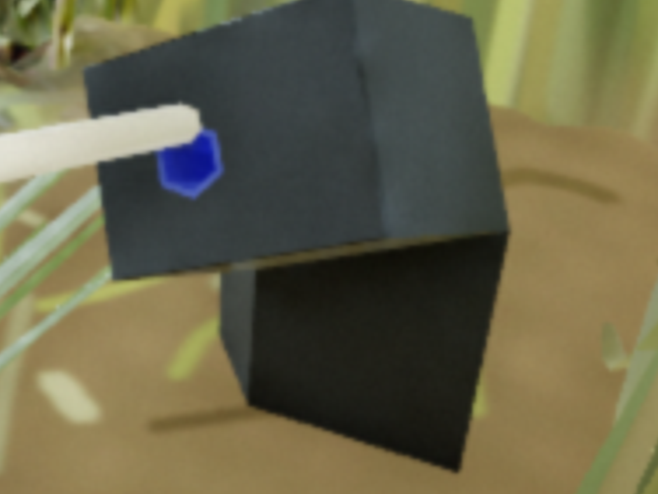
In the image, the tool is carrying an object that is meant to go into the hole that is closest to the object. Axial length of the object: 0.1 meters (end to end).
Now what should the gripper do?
Tilt the object's rear end 9° up in the image and 3° towards the camera, pivoting on its leading end. Shift the object 4.5 mm down in the image and 1.4 mm away from the camera. Then push it straight in.

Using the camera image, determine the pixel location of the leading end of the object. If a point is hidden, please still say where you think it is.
(185, 123)

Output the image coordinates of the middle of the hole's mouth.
(188, 160)

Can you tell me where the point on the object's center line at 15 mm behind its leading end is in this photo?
(105, 138)

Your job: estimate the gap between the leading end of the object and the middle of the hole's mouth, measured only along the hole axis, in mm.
3.3

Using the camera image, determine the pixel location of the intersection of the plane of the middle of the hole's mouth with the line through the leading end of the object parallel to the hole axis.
(200, 124)
